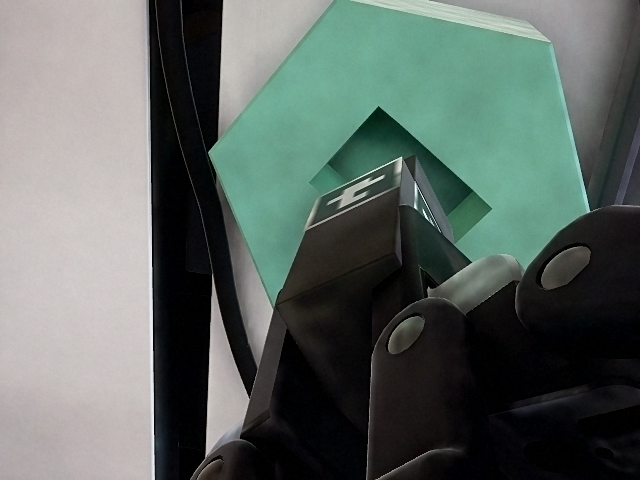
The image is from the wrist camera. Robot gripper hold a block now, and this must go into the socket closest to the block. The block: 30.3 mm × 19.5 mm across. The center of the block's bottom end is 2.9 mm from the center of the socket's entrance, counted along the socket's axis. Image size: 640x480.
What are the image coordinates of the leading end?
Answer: (395, 210)
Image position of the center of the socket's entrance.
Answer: (399, 195)
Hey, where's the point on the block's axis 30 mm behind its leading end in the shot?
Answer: (390, 262)
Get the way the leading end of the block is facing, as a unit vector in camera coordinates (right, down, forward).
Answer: [0.13, -0.37, 0.92]
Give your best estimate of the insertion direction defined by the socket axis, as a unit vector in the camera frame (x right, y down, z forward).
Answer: [0.13, -0.40, 0.91]
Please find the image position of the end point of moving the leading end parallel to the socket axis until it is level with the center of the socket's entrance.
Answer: (395, 205)
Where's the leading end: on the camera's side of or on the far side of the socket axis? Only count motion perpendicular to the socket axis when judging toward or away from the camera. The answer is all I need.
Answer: far side
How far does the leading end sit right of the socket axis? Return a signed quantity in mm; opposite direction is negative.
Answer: -0.8
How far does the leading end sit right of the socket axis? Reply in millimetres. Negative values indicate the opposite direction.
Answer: -0.8
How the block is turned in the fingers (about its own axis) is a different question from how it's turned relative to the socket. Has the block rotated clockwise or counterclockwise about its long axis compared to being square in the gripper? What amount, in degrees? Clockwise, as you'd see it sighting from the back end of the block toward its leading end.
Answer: clockwise, 14°
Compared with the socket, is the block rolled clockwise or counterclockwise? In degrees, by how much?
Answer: clockwise, 21°
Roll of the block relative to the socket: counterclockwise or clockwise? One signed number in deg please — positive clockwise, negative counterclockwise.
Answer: 21
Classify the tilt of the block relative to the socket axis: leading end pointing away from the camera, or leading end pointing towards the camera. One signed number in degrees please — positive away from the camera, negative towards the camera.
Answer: 2
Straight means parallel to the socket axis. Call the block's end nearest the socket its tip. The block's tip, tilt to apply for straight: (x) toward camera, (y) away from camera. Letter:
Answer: x
